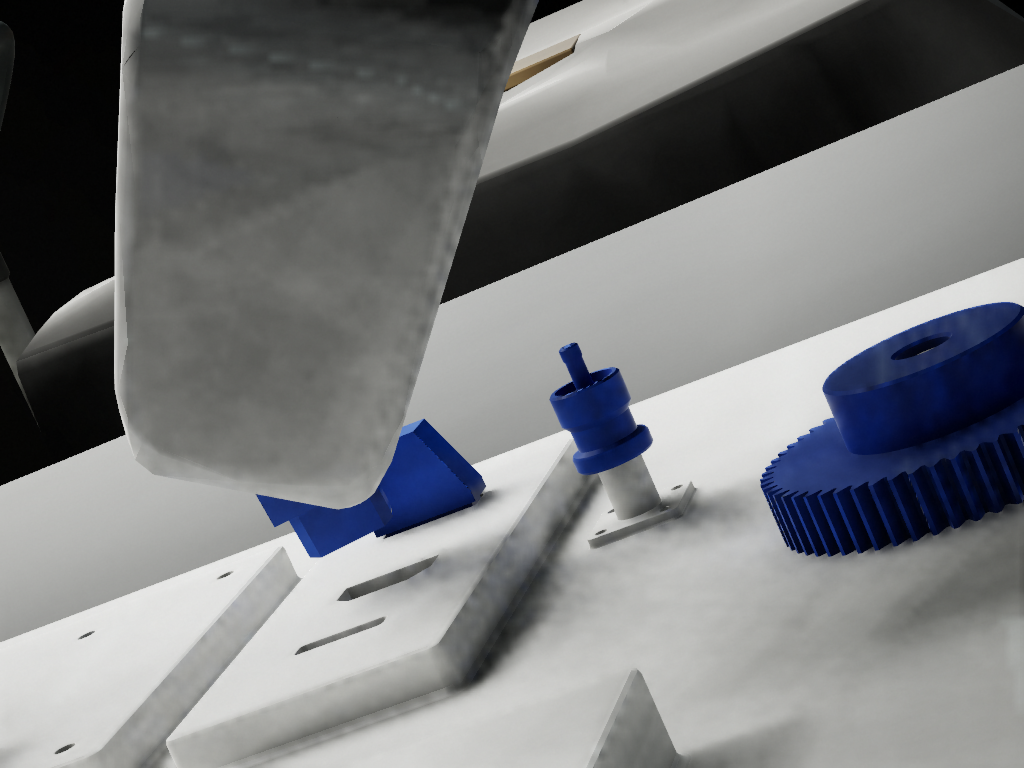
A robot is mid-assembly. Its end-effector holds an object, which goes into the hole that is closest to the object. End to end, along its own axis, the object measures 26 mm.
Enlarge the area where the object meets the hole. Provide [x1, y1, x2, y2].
[290, 430, 510, 650]
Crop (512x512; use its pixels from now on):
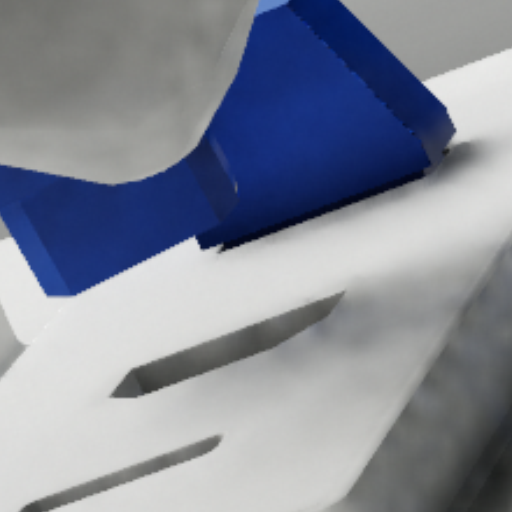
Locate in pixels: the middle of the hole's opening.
(225, 347)
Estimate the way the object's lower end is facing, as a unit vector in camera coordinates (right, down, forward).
[0.42, 0.81, 0.41]
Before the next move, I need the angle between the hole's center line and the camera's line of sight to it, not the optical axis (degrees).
78
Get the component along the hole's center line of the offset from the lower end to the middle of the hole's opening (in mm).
9
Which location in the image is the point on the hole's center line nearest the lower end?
(176, 240)
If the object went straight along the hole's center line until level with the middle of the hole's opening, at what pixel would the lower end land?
(189, 343)
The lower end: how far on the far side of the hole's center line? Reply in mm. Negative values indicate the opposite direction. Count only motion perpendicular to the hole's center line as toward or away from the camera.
7
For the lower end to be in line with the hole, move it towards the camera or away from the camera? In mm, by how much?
7 mm towards
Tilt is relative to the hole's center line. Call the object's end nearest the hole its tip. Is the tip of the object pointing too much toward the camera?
No
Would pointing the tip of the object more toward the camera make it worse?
No
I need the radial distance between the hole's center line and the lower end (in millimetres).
7
